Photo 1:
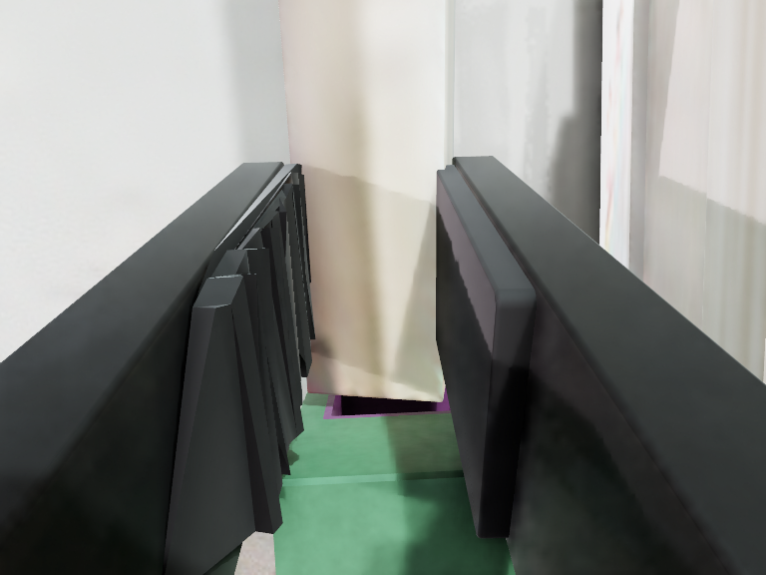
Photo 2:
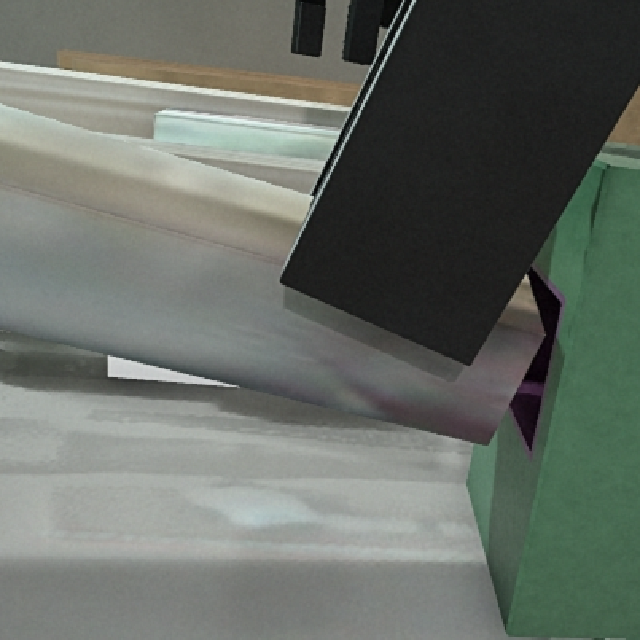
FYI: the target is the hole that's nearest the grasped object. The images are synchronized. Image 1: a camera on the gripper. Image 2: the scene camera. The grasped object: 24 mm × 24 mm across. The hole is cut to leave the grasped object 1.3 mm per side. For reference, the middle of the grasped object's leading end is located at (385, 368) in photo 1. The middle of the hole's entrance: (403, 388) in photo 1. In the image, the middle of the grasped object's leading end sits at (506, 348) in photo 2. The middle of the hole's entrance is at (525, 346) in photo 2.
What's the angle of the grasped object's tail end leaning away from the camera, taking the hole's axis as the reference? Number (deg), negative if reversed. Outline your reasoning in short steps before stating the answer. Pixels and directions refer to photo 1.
If it were straight, the grasped object would be seen about 75° from end-on
It's seen about 65° from end-on
Its tail end leans 75 - 65 = 10° closer to the camera, so its leading end points farther from the camera
So: -10

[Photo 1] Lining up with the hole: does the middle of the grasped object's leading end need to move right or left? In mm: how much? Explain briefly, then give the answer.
Leading end at (385, 368), hole at (403, 388)
Gap along the axis ≈ 4.5 mm
Pushed straight in, it lands at (386, 390)
Its miss has a component of 17.0 px left
Scale that way ≈ 5.09 px/mm
Offset = 17.0 / 5.09 = 3.3 mm
So: 3.3 mm right

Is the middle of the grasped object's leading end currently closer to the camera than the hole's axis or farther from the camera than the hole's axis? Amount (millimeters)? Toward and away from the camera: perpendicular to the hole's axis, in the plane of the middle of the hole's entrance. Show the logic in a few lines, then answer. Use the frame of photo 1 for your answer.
Photo 1: leading end at (385, 368), hole at (403, 388)
Photo 2: leading end at (506, 348), hole at (525, 346)
Let g be the gap along the axis, d the offset away from photo 1's camera, and s the offset to the right in photo 1
s ≈ -3.3 mm
In photo 1 it looks 4.0 mm out along the axis: 0.95 g + 0.3 d + 0.01 s = 4.0
In photo 2 it looks 0.7 mm across the axis (down is positive): 0.9 d - 0.43 s = 0.7
Solving: g = 4.5 mm, d = -0.8 mm
So: 0.8 mm closer

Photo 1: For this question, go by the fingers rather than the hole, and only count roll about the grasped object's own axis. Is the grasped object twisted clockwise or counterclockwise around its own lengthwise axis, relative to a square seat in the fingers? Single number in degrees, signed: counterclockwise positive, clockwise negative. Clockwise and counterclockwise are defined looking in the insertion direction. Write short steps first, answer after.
Across its leading end, its midline runs from (326, 365) to (447, 372)
Square in the fingers, that would run from (324, 370) to (447, 366)
So it's rolled about 11° clockwise
So: -11

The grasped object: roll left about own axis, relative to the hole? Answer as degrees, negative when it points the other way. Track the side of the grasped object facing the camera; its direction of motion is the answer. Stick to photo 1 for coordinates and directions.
13

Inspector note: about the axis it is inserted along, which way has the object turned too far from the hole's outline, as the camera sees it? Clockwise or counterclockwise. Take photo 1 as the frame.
clockwise
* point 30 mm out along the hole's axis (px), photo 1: (398, 236)
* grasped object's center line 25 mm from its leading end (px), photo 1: (382, 242)
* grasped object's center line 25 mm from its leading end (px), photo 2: (367, 311)
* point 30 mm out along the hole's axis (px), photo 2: (358, 331)
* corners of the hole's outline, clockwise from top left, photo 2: (521, 254), (562, 303), (530, 452), (497, 378)
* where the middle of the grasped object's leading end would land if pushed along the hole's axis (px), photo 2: (531, 350)
